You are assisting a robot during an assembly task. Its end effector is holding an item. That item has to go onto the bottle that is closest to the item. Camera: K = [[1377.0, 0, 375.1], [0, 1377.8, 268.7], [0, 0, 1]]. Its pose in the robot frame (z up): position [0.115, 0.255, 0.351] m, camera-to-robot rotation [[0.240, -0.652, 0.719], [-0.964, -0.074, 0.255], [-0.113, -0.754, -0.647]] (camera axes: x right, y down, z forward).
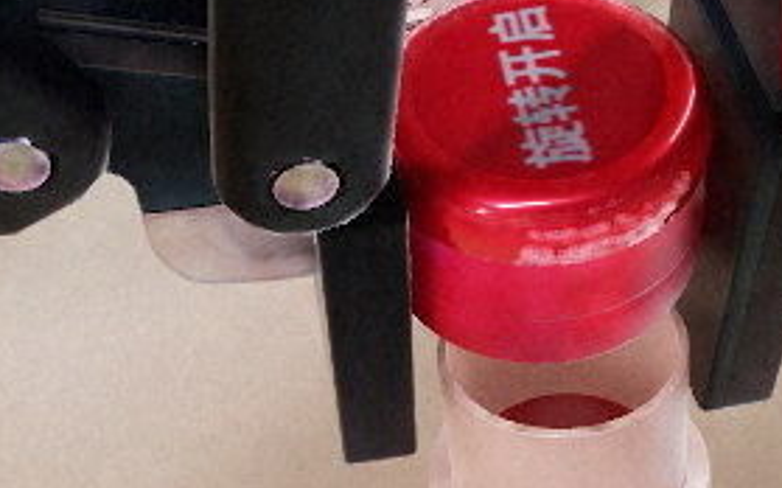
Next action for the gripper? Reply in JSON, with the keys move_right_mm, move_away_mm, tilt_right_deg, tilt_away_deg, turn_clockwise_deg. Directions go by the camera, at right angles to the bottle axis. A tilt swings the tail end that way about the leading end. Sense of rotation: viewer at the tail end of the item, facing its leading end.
{"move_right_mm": 1.9, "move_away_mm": -1.8, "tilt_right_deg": -2, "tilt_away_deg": 11, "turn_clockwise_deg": 0}
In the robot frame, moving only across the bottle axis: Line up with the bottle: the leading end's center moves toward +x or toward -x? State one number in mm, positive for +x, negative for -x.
-1.4
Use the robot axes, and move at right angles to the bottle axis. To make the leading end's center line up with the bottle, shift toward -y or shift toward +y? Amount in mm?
-y, 2.1 mm
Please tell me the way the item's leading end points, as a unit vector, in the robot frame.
[0.18, 0.07, -0.98]
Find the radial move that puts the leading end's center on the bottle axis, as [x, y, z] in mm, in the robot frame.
[-1.4, -2.1, 0.0]
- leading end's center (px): (536, 238)
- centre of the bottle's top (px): (561, 342)
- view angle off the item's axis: 39°
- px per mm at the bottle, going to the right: 10.7
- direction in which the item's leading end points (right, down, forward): [0.09, 0.62, 0.78]
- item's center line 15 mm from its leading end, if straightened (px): (529, 99)
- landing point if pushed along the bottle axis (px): (541, 329)
